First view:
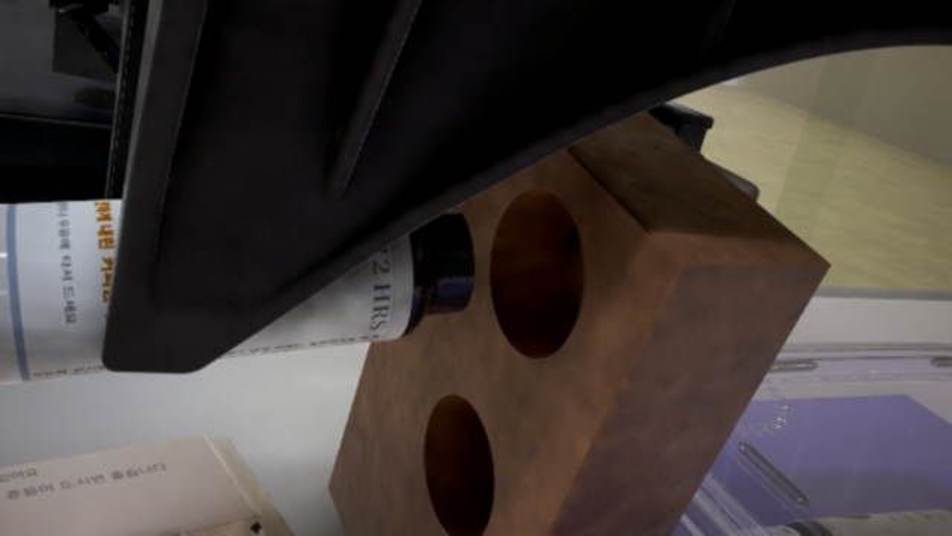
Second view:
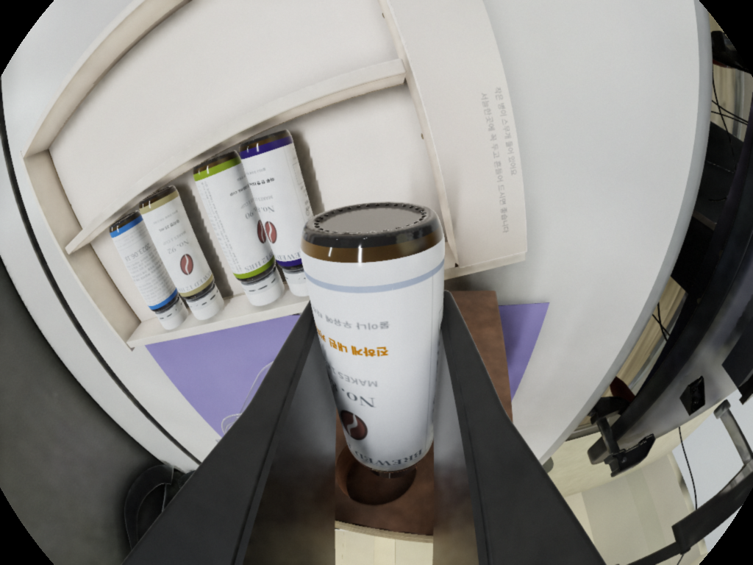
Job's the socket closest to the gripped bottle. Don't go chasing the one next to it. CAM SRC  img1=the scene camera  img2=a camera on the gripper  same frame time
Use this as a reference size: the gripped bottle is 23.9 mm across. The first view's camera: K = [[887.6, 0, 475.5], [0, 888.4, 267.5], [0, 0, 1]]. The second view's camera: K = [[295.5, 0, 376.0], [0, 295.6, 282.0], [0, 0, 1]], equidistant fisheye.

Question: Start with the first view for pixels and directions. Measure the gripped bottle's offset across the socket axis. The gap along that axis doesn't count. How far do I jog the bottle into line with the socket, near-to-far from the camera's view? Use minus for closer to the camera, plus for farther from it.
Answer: -6.3 mm

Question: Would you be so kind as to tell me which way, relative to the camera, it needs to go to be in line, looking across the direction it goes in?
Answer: Toward the camera

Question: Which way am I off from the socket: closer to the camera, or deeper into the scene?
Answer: Deeper into the scene.

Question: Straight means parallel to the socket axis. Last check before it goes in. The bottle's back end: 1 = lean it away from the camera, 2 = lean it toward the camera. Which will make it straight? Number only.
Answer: 2

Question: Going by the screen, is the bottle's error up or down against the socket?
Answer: The error is up on the screen.

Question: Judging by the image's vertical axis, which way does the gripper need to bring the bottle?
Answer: Down

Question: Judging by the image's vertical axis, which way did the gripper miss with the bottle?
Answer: Up

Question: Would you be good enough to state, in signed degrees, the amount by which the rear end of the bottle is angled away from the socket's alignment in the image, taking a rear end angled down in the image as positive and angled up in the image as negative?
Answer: +4°

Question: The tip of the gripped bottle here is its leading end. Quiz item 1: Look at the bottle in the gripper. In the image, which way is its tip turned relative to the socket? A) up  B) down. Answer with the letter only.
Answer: A

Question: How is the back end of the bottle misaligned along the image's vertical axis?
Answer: Tilted down
